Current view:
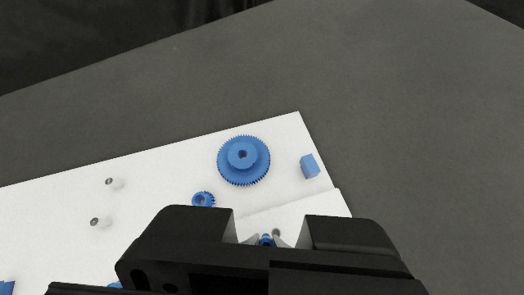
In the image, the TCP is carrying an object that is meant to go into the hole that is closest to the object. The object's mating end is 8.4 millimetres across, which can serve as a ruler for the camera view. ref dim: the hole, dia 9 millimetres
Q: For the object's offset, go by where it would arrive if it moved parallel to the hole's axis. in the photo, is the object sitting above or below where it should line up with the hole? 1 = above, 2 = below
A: 2

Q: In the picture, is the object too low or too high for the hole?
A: It's too low in the picture.

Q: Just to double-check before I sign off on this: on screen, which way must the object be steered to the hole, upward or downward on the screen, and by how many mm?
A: Upward, 4 mm

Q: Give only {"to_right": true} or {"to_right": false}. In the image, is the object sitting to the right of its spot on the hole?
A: {"to_right": false}

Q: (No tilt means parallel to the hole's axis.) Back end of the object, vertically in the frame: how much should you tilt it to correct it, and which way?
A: 12°, up

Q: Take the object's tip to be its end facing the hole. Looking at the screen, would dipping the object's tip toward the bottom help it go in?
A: Yes
